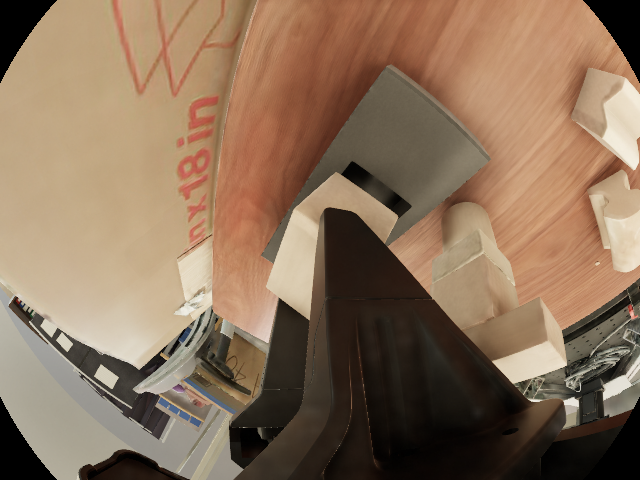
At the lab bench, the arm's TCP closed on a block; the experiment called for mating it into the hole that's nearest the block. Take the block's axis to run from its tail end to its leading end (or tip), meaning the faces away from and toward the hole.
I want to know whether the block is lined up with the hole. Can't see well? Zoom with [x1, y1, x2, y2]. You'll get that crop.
[220, 100, 460, 340]
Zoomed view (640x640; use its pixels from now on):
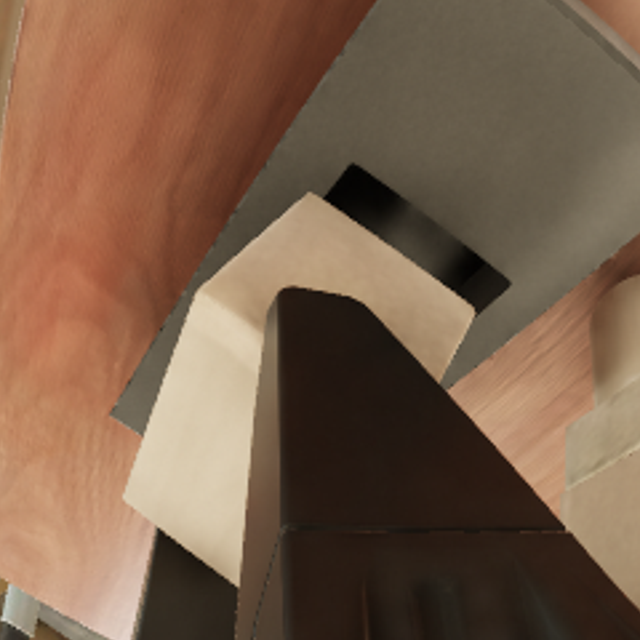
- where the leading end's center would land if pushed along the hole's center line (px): (327, 336)

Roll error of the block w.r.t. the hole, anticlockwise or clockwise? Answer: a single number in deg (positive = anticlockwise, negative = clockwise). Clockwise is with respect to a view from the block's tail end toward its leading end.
8

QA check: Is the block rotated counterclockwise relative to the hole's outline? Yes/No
Yes
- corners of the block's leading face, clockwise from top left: (310, 188), (478, 308), (316, 487), (204, 404)
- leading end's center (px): (314, 366)
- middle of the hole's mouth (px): (328, 336)
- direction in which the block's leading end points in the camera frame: [0.50, -0.59, 0.63]
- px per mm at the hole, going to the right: 5.5
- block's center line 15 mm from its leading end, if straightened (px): (289, 428)
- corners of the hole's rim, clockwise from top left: (352, 160), (513, 283), (310, 456), (188, 377)

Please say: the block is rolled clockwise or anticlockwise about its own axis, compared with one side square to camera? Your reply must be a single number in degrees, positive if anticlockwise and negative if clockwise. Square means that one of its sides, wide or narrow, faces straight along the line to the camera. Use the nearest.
2

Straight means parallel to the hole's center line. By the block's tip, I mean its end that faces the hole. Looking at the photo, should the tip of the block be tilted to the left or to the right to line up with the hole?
To the left.

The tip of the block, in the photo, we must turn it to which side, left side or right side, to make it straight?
left
